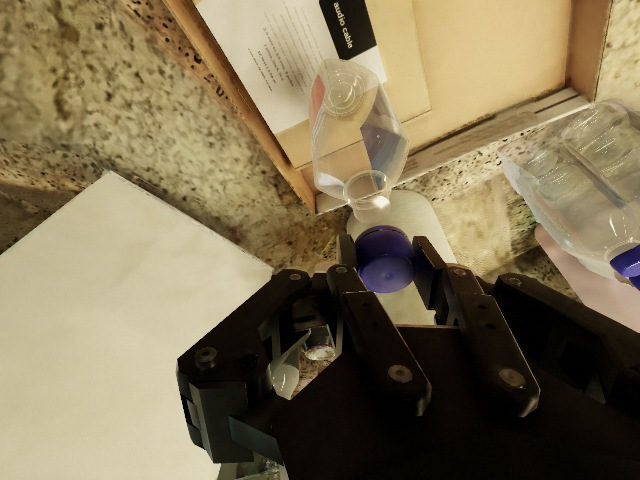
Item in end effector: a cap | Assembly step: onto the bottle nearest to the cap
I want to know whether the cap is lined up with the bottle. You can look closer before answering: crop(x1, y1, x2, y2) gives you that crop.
crop(300, 160, 440, 300)
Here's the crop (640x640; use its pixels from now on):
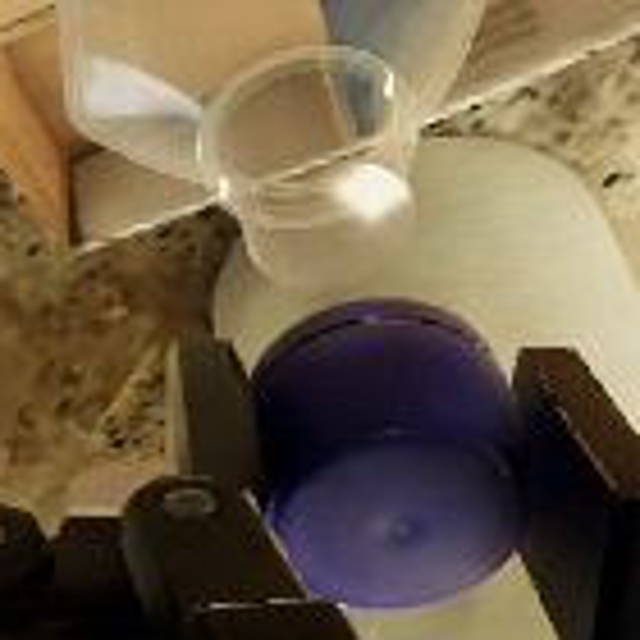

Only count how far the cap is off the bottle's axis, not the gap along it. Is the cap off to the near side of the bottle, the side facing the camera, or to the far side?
near

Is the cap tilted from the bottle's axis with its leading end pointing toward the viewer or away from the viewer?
away

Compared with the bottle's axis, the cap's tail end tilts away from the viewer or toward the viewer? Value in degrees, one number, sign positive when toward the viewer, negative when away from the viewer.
8

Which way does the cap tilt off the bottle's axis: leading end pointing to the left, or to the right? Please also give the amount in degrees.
right, 2°

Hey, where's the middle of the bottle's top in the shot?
[330, 228]

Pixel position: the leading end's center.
[370, 393]

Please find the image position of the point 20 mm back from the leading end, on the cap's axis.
[395, 517]

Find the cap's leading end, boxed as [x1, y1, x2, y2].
[243, 292, 500, 484]

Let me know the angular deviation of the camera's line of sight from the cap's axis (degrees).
42°

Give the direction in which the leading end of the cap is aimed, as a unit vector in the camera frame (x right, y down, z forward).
[0.01, -0.65, 0.76]

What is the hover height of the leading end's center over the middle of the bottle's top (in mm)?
32.8 mm

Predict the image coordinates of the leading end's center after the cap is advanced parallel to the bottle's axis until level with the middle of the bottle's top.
[322, 211]

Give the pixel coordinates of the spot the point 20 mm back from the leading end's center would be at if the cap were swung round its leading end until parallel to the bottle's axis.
[406, 531]

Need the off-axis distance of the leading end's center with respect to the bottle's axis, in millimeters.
3.5 mm
